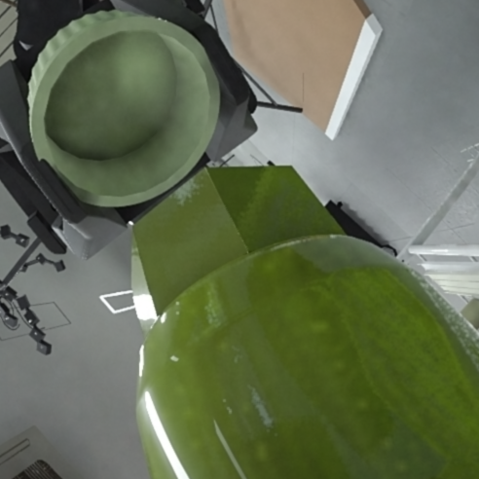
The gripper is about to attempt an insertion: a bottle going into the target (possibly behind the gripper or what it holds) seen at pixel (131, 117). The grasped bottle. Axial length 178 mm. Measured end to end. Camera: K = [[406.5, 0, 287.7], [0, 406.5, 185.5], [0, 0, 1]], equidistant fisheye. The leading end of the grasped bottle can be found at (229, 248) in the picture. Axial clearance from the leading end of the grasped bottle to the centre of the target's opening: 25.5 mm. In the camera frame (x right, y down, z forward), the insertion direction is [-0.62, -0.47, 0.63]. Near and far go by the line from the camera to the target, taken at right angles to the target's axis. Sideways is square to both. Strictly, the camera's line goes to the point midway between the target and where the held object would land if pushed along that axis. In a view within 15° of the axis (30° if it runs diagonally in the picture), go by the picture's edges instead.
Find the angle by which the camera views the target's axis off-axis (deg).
28
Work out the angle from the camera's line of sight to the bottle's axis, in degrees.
50
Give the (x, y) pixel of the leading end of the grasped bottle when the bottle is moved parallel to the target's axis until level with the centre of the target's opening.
(152, 162)
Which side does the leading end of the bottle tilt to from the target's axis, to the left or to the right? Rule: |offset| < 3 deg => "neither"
Right
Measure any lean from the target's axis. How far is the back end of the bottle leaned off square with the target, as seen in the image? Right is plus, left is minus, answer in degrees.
-13°
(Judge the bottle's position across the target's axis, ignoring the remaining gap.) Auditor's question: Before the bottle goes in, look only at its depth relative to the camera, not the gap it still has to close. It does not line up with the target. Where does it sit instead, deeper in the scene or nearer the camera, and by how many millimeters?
Deeper in the scene, 9.1 mm
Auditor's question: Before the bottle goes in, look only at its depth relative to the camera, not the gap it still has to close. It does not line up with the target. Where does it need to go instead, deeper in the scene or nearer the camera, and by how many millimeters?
Nearer the camera, 9.1 mm
